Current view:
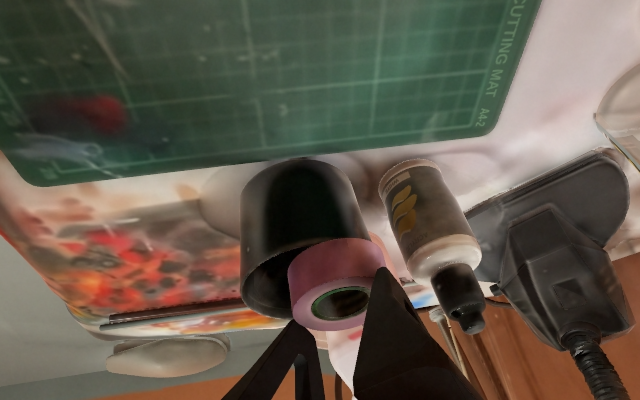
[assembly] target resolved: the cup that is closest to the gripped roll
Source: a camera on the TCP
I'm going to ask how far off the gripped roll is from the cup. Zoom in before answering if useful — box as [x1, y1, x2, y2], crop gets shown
[160, 10, 550, 400]
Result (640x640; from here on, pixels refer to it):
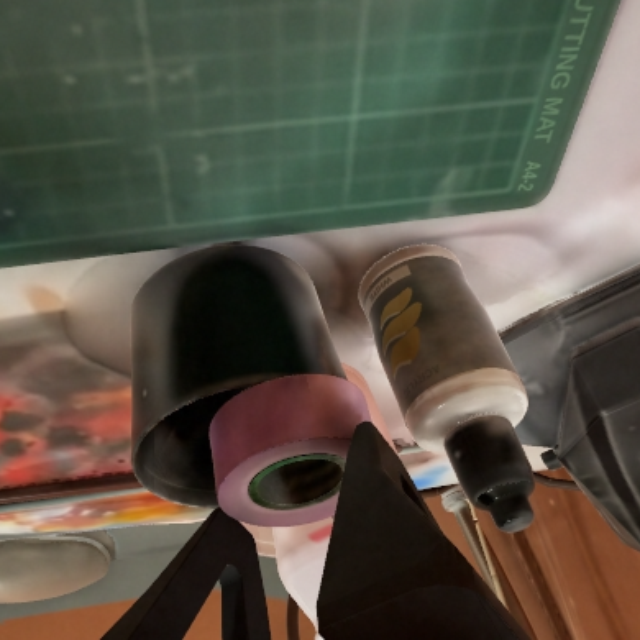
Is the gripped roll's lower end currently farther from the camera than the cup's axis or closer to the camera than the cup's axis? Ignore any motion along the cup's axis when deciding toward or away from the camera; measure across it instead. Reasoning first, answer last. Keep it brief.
Leading end at (289, 423), cup at (250, 452)
Gap along the axis ≈ 1.4 mm
Pushed straight in, it lands at (288, 418)
Its miss has a component of 25.1 px closer to the camera
Scale that way ≈ 1.93 px/mm
Offset = 25.1 / 1.93 = 13.0 mm
Final answer: Closer
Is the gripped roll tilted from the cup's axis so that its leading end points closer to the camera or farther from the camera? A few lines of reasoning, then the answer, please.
If it were straight, the gripped roll would be seen about 58° from end-on
It's seen about 56° from end-on
Its tail end leans 58 - 56 = 2° closer to the camera, so its leading end points farther from the camera
Final answer: Farther
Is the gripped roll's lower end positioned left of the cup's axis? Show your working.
Leading end at (289, 423), cup at (250, 452)
Gap along the axis ≈ 1.4 mm
Pushed straight in, it lands at (288, 418)
Its miss has a component of 44.0 px right
Scale that way ≈ 3.68 px/mm
Offset = 44.0 / 3.68 = 12.0 mm
Final answer: No
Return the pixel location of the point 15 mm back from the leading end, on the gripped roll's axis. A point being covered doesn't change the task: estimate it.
(300, 472)
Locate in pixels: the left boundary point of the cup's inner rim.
(138, 476)
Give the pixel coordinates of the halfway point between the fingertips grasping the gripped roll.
(302, 483)
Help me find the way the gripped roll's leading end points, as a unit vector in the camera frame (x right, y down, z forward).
[-0.17, -0.71, 0.68]
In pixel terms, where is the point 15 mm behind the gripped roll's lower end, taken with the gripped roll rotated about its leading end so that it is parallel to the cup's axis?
(300, 473)
